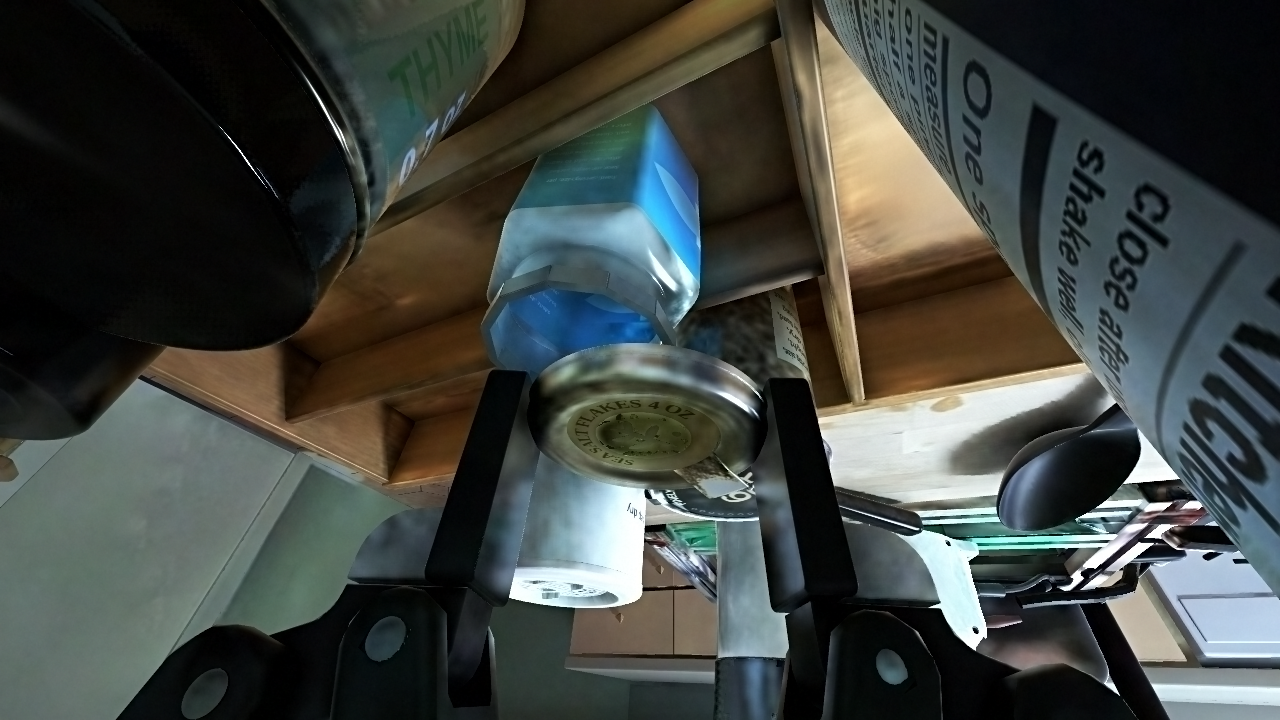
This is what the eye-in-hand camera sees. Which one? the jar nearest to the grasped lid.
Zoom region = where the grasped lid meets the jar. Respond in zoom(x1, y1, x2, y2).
zoom(290, 50, 840, 600)
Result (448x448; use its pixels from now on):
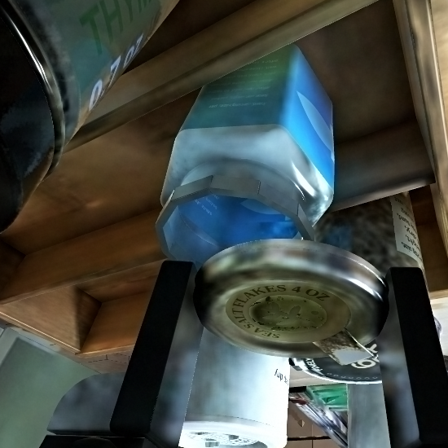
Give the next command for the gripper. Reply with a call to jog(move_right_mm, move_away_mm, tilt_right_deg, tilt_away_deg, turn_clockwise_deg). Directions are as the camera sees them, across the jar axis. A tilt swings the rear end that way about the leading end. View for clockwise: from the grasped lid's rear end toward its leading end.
jog(-16.2, -1.6, 0, -1, 0)
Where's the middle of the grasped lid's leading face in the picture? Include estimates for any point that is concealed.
(290, 299)
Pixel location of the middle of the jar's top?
(235, 248)
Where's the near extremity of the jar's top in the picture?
(236, 189)
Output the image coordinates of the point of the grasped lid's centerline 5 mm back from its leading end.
(289, 317)
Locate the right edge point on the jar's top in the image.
(312, 258)
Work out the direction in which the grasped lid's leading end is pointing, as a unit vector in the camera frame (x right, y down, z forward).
[0.07, -0.78, 0.62]
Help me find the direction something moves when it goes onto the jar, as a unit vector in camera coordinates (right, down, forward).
[0.06, -0.78, 0.63]
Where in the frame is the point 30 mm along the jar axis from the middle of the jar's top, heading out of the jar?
(214, 353)
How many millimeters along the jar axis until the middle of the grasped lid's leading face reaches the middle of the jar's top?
13.1 mm
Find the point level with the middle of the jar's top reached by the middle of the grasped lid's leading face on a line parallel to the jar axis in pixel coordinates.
(293, 259)
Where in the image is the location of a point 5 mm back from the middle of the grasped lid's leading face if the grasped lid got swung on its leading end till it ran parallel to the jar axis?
(289, 317)
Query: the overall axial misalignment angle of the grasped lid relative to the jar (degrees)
1 degree
